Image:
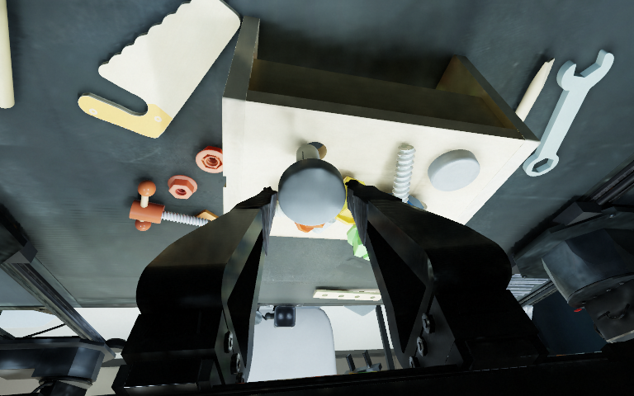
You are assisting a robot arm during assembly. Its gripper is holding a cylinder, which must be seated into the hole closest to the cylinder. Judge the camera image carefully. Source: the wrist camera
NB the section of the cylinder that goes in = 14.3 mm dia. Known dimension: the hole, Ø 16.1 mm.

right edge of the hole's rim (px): (327, 150)
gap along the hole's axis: 4.1 mm
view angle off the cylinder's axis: 22°
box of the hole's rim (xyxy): [301, 141, 326, 161]
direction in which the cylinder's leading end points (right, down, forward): [-0.07, -0.50, 0.87]
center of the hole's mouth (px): (314, 152)
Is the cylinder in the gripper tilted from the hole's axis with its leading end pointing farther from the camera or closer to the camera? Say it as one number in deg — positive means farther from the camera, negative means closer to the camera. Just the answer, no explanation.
19
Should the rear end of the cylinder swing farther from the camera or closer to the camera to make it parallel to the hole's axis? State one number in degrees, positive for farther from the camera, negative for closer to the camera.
19
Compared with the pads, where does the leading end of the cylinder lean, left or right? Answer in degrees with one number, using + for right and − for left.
0
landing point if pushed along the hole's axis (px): (306, 150)
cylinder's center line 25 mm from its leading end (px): (309, 171)
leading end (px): (307, 154)
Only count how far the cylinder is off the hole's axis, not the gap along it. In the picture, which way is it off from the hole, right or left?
left
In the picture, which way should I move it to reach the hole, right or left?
right
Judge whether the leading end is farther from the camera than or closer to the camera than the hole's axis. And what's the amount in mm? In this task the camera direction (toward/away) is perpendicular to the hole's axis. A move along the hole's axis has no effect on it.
1.9 mm closer
